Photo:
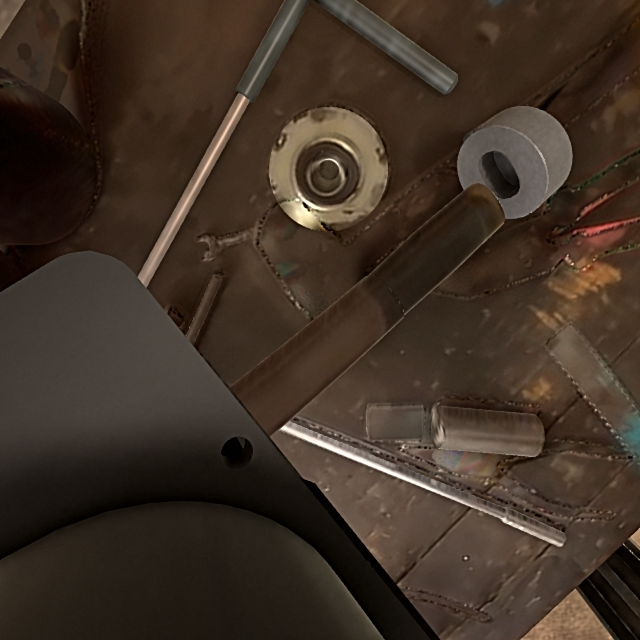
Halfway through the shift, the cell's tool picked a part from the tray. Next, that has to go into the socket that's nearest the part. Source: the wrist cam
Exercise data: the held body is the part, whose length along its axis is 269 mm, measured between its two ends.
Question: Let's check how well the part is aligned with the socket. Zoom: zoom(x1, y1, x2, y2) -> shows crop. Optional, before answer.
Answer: zoom(370, 130, 620, 380)
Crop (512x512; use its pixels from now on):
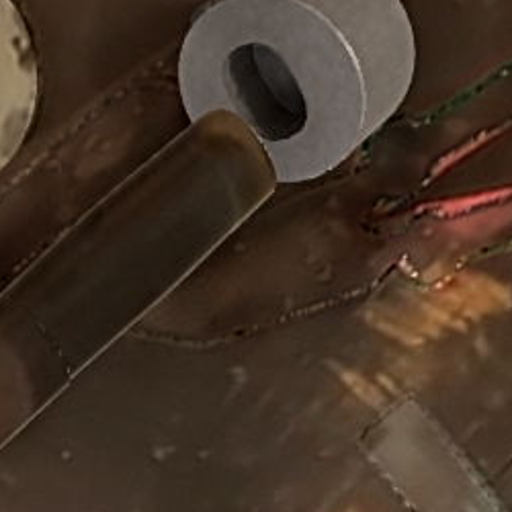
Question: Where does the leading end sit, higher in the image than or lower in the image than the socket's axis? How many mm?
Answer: 6.1 mm lower
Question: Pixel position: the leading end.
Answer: (245, 146)
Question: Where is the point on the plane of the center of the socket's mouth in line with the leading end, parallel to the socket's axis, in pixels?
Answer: (288, 109)
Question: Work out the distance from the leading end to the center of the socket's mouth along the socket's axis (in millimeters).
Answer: 15.5
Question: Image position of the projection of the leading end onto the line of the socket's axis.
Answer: (220, 129)
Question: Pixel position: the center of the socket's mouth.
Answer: (263, 93)
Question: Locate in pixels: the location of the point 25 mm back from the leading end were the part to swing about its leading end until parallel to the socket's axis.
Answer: (170, 211)
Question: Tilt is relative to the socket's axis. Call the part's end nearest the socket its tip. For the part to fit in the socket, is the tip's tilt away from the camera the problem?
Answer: No
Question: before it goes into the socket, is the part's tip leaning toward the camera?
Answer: yes
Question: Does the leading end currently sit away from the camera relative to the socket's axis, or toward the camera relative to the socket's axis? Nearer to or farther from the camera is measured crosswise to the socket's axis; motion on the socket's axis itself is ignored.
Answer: Toward
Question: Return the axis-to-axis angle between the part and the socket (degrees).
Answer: 5
